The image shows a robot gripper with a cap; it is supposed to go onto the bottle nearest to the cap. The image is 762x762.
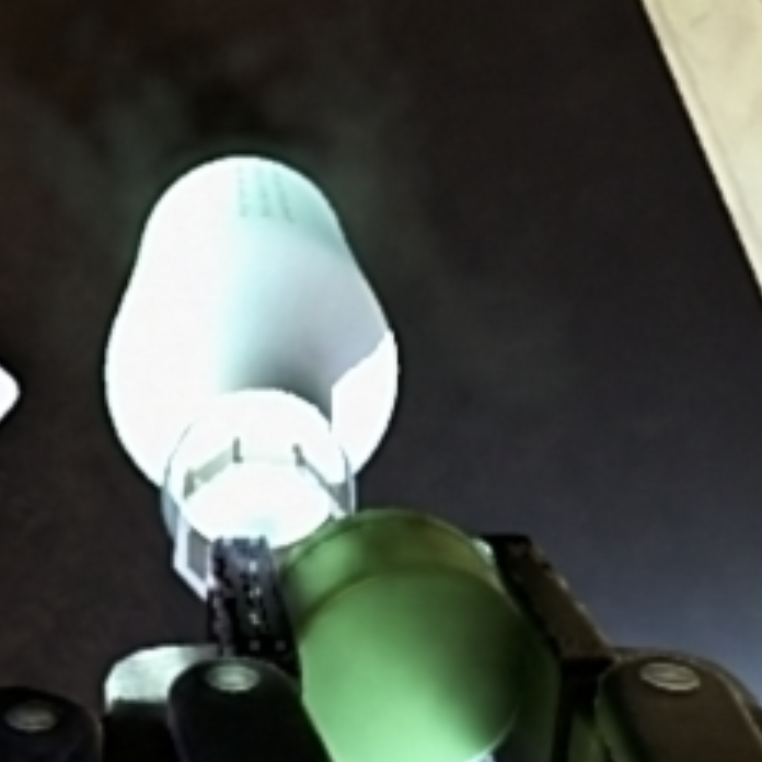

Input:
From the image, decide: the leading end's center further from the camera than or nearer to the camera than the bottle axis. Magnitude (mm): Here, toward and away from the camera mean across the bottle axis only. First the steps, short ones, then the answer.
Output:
Leading end at (380, 618), bottle at (260, 542)
Gap along the axis ≈ 11.7 mm
Pushed straight on, it lands at (370, 574)
Its miss has a component of 47.0 px further from the camera
Scale that way ≈ 7.28 px/mm
Offset = 47.0 / 7.28 = 6.5 mm
Final answer: Further, 6.5 mm
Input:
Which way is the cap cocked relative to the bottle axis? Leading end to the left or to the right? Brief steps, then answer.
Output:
Leading end at (380, 618)
10 mm back along its center line: (396, 657)
If it were straight, that would be at (390, 660)
The difference has a component of 6.4 px to the right
At about 9.24 px/mm, that's 6.4 / 9.24 = 0.7 mm
Its rear end leans asin(0.7 / 10) = 4° that way, so its leading end points to the left
Final answer: Left
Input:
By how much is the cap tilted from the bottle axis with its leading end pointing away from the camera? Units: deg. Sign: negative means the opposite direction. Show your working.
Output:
Leading end at (380, 618)
10 mm back along its center line: (396, 657)
If it were straight, that would be at (390, 660)
The difference has a component of 2.4 px nearer to the camera
At about 7.94 px/mm, that's 2.4 / 7.94 = 0.3 mm
Its rear end leans asin(0.3 / 10) = 2° that way, so its leading end points further from the camera
Final answer: 2
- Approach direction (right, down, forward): [0.06, -0.41, 0.91]
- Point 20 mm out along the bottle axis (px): (265, 617)
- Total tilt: 4 degrees
